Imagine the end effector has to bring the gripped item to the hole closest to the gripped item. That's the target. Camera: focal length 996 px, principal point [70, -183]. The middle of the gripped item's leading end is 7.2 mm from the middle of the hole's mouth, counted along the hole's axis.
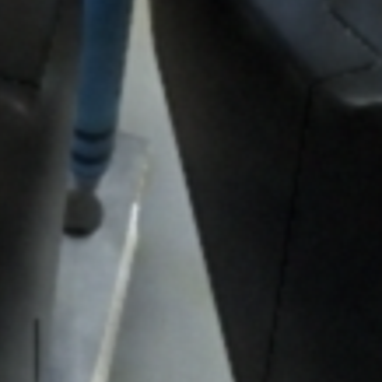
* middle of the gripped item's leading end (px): [85, 187]
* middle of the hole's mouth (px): [77, 212]
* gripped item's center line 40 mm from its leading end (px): [98, 54]
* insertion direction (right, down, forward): [-0.06, 0.76, 0.65]
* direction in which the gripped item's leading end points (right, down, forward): [-0.03, 0.71, 0.70]
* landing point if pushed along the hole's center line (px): [82, 209]
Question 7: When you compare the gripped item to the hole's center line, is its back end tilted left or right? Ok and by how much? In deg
left, 1°
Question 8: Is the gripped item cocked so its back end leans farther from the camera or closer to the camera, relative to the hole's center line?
closer
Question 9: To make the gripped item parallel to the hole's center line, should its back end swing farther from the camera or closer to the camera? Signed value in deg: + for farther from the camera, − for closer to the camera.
+5
